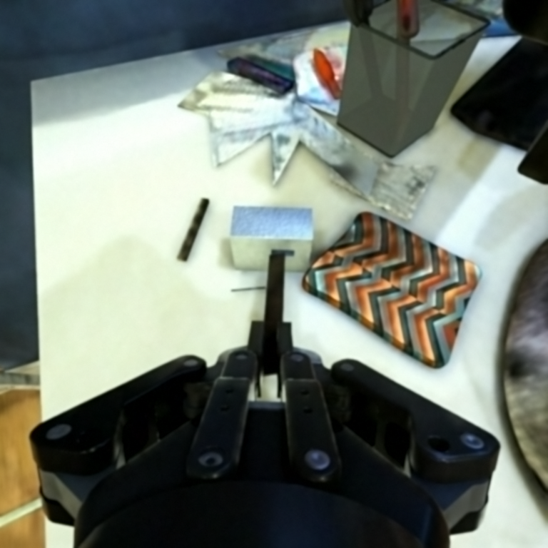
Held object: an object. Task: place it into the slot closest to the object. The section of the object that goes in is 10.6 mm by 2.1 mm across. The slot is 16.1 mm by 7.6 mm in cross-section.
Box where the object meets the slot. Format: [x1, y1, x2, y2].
[240, 220, 340, 320]
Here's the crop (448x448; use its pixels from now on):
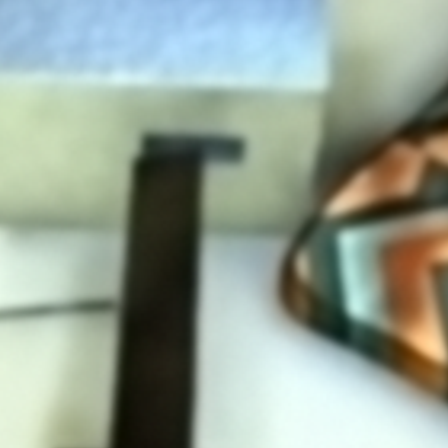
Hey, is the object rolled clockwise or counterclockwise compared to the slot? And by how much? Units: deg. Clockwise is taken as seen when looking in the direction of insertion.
Counterclockwise, 11°
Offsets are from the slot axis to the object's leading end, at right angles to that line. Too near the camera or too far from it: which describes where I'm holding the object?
Too near the camera.
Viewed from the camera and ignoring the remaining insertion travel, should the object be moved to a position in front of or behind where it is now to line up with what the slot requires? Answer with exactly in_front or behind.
behind
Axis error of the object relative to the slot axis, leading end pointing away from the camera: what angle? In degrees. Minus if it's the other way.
+11
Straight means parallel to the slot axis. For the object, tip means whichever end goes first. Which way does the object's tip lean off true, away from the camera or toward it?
Away
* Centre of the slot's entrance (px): [192, 149]
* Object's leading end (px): [168, 156]
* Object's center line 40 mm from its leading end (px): [158, 373]
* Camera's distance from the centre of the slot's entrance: 24.4 cm
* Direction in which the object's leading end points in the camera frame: [0.04, -0.75, 0.66]
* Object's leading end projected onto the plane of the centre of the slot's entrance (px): [169, 129]
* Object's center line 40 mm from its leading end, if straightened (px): [157, 402]
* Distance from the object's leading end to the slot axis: 6 mm
